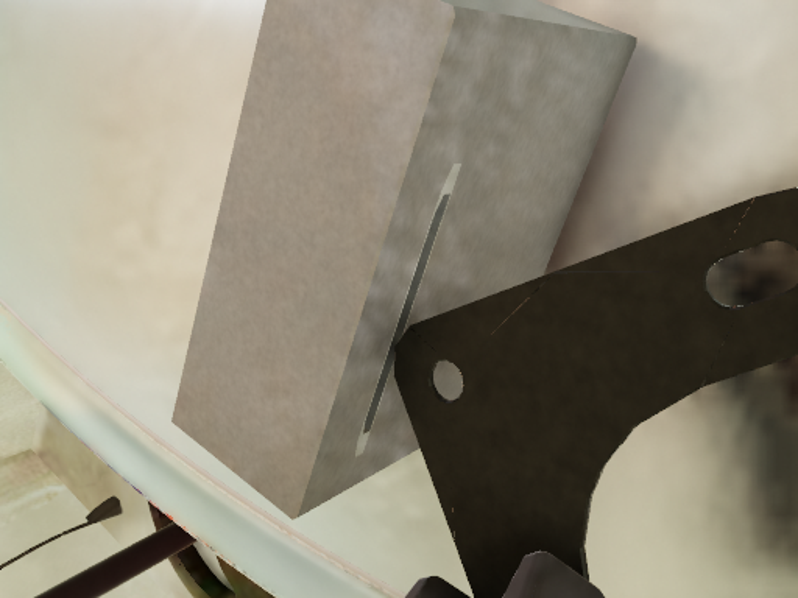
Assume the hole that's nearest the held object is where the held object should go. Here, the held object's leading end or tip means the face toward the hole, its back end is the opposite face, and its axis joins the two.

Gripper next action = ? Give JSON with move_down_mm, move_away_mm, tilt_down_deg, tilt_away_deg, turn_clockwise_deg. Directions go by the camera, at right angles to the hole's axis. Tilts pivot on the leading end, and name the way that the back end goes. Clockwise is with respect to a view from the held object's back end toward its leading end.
{"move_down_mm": -4.1, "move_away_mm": 0.7, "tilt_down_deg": -1, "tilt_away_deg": 6, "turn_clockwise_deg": 0}
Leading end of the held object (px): [395, 346]
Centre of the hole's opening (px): [402, 321]
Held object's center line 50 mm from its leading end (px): [661, 523]
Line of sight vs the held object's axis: 59 degrees
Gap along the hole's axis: 1.6 mm
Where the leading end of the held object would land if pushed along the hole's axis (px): [387, 341]
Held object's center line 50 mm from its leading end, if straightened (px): [670, 521]
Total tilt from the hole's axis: 6 degrees
